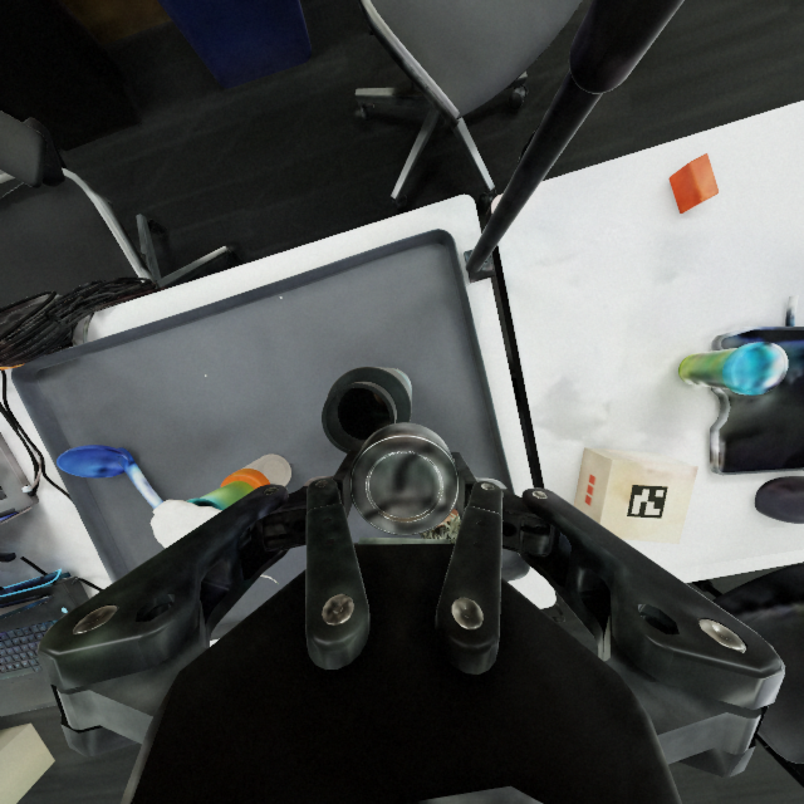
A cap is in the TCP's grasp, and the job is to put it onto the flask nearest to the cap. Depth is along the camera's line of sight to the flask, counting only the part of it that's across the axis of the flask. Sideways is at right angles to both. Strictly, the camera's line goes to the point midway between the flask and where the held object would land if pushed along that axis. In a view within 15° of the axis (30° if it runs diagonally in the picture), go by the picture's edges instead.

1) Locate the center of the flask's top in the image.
[357, 420]

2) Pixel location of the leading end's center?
[404, 468]

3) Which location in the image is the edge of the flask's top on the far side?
[344, 452]

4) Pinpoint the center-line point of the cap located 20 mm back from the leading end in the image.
[404, 485]

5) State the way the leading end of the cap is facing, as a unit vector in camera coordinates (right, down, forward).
[0.02, -0.18, 0.98]

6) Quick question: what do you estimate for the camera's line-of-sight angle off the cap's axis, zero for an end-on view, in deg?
25.9 deg

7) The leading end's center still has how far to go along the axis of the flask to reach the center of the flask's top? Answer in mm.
Hard to tell from this far: roughly 8 to 25 mm. A closer look would settle it.

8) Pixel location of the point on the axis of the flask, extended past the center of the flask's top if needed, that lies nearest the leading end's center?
[351, 426]

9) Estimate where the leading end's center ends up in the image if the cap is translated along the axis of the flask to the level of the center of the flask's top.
[405, 457]

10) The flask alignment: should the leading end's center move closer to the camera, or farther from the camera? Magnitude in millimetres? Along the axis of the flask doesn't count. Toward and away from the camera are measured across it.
closer, 10.8 mm

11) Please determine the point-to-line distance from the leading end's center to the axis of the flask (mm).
40.2 mm
